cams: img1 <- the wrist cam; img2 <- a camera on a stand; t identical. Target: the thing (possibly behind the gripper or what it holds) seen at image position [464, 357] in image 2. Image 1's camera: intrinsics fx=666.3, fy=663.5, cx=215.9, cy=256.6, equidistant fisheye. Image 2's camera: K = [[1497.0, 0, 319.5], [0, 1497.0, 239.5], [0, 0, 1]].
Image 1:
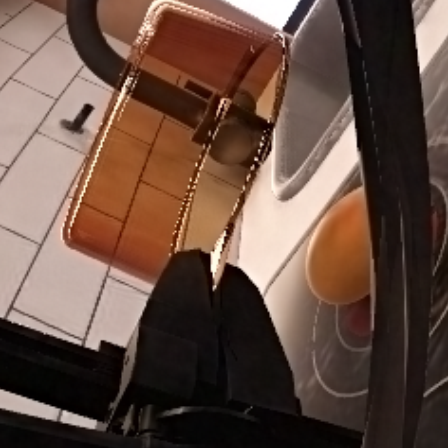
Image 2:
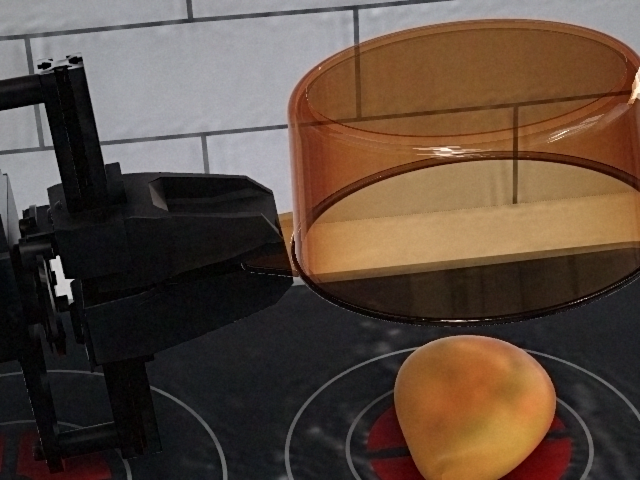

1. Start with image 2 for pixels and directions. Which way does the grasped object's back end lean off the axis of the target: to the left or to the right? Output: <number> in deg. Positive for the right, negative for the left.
-4.2

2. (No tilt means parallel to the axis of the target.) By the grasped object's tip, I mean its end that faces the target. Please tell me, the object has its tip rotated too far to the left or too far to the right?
Too far to the right.

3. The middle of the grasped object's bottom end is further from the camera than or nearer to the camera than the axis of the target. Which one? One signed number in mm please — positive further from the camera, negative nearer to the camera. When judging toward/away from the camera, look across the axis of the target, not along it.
-3.4

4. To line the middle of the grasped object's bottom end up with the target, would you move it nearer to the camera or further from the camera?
Further

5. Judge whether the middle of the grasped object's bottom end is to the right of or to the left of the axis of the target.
Right

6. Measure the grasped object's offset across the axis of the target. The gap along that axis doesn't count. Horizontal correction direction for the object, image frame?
left

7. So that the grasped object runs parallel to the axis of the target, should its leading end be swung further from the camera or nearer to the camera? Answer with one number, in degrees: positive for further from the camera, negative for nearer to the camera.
2.8

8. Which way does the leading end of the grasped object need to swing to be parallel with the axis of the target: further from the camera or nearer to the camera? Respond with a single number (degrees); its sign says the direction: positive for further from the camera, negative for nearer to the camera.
2.8

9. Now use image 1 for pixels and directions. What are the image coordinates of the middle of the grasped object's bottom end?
(225, 165)

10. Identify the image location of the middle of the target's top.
(321, 231)

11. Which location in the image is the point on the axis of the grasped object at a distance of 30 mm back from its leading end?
(131, 128)

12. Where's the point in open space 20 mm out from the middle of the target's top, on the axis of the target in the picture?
(265, 202)

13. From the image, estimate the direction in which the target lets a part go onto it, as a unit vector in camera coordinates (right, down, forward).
[0.88, 0.42, 0.21]

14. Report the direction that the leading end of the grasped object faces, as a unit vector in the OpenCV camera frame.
[0.91, 0.34, 0.23]

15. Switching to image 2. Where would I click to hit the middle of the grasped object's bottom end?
(478, 233)

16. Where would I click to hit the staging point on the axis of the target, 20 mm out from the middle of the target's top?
(464, 286)

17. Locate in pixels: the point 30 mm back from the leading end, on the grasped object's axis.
(467, 109)

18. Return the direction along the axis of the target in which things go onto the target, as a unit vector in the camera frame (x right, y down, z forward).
[0.05, 0.87, 0.49]

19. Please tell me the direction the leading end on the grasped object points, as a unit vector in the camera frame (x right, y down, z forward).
[0.12, 0.89, 0.44]

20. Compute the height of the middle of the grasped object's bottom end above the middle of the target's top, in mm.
36.1 mm

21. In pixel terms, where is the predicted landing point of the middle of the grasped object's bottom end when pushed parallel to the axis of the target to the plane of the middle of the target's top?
(478, 365)

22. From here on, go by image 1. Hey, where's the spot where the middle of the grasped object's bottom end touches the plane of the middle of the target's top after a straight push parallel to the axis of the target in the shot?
(328, 217)
